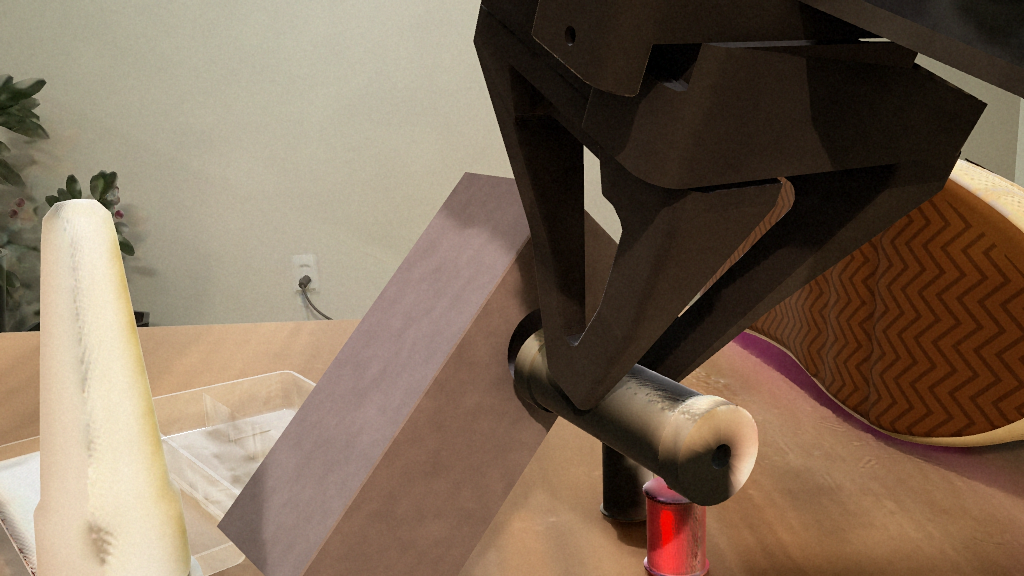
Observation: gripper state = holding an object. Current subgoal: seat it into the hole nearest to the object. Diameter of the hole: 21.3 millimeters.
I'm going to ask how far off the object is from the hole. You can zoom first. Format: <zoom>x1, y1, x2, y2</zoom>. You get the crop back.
<zoom>440, 186, 830, 576</zoom>
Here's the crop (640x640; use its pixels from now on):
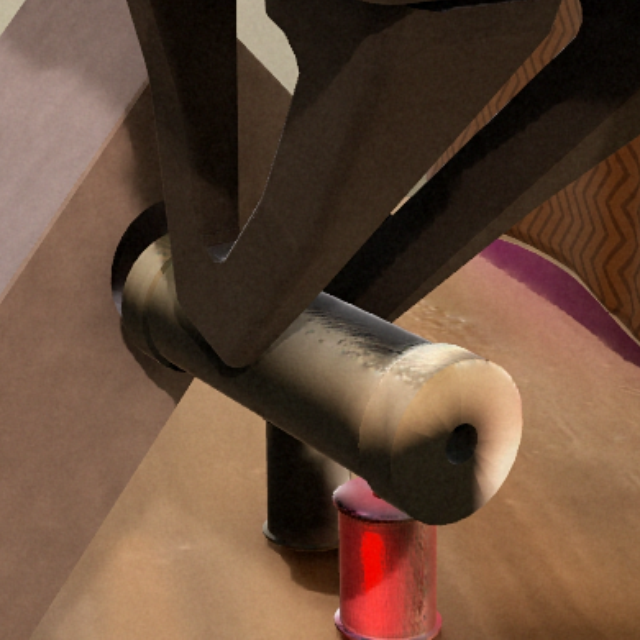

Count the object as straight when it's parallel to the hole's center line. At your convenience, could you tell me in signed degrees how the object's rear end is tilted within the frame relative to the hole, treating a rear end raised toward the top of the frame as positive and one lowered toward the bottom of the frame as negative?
-5°

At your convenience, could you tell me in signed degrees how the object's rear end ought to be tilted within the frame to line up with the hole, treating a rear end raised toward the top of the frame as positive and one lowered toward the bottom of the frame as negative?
+5°

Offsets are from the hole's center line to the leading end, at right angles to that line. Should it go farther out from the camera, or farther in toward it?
Farther out from the camera, 1 mm.

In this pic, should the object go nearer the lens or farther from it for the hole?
Farther

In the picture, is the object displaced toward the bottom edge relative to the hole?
Yes

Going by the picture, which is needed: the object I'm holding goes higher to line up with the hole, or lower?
higher

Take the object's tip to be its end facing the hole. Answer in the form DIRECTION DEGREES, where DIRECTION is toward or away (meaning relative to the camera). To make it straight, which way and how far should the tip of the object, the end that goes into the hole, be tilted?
toward 3

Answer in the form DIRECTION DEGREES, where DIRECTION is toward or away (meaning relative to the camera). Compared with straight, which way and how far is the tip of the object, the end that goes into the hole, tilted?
away 3
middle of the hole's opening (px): (168, 267)
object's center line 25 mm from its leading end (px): (276, 346)
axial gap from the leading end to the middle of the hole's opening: 6 mm
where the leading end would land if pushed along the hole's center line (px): (155, 285)
